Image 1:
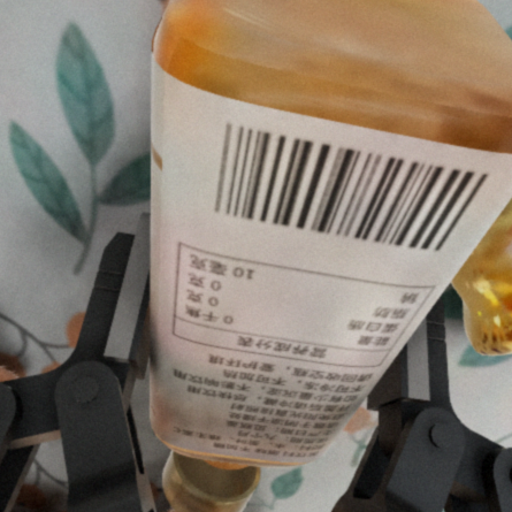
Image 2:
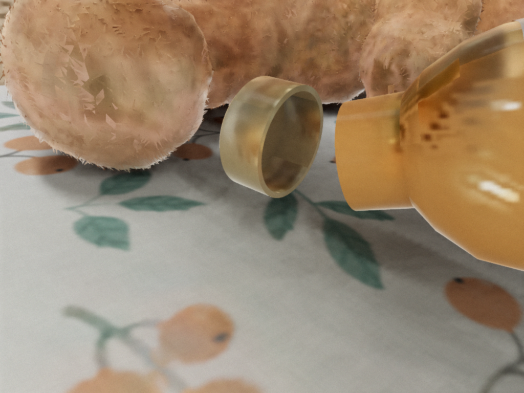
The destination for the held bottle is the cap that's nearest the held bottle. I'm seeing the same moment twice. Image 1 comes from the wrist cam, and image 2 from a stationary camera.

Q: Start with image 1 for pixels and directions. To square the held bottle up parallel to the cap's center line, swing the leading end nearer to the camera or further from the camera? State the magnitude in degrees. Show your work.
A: If it were straight, the held bottle would be seen about 47° from end-on
It's seen about 25° from end-on
Its tail end leans 47 - 25 = 22° nearer to the camera, so its leading end points further from the camera
So: nearer, 22 deg
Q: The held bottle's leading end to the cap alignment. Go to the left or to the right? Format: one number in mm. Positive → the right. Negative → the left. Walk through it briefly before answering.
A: Leading end at (230, 425), cap at (217, 459)
Gap along the axis ≈ 21.7 mm
Pushed straight in, it lands at (213, 460)
Its miss has a component of 3.9 px to the left
Scale that way ≈ 2.32 px/mm
Offset = 3.9 / 2.32 = 1.7 mm
So: 1.7
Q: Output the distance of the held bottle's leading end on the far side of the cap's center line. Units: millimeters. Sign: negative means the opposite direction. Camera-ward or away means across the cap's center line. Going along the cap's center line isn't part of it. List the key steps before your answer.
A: Image 1: leading end at (230, 425), cap at (217, 459)
Image 2: leading end at (353, 156), cap at (293, 143)
Let g be the gap along the axis, d the offset away from image 1's camera, and s the offset to the right in image 1
s ≈ -1.7 mm
In image 1 it looks 13.5 mm out along the axis: 0.69 g + 0.73 d = 13.5
In image 2 it looks -2.0 mm across the axis (down is positive): 1.0 d + 0.07 s = -2.0
Solving: g = 21.6 mm, d = -1.9 mm
So: -1.9
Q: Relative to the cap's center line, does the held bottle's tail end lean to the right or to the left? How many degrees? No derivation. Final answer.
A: left, 4 deg
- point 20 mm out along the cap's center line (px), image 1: (234, 427)
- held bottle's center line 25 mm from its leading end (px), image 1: (239, 397)
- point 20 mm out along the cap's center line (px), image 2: (345, 160)
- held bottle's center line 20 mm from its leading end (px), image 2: (418, 149)
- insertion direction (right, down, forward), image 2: [-0.79, -0.33, 0.51]
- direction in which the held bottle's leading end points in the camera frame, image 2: [-0.87, 0.06, 0.49]
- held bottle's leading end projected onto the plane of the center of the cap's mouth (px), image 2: (297, 138)
